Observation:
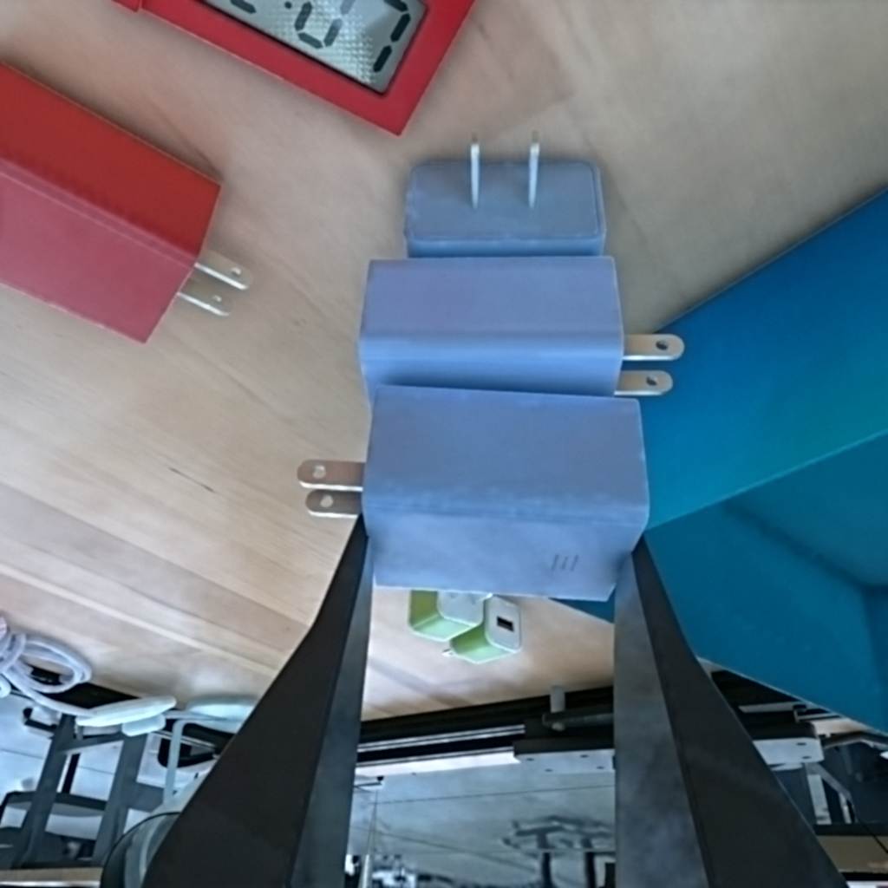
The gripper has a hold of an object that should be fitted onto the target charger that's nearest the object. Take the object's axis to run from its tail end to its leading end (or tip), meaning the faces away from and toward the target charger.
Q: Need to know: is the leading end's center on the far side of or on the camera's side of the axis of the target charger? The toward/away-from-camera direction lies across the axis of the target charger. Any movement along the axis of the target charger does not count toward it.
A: far side
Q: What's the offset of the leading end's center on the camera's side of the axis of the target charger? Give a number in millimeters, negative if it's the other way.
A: -7.4
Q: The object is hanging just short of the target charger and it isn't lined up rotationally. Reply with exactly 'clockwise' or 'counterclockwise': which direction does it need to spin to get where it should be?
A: counterclockwise
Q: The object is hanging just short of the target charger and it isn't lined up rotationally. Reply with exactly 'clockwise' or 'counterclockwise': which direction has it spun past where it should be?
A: clockwise
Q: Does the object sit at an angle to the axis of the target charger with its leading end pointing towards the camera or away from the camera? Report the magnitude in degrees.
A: towards, 1°
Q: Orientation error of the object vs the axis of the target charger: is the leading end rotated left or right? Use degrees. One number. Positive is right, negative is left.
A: +1
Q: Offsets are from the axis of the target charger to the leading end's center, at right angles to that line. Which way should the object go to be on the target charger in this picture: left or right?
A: left
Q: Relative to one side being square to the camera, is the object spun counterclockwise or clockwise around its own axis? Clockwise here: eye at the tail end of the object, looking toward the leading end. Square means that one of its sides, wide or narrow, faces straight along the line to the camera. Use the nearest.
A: clockwise
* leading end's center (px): [499, 444]
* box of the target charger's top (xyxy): [356, 352, 625, 466]
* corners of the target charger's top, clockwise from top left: [356, 352], [625, 352], [599, 466], [381, 465]
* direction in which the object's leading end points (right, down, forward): [0.06, -0.83, 0.55]
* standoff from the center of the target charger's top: 2.8 mm
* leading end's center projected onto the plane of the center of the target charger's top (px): [499, 434]
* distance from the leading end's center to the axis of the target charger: 7.7 mm
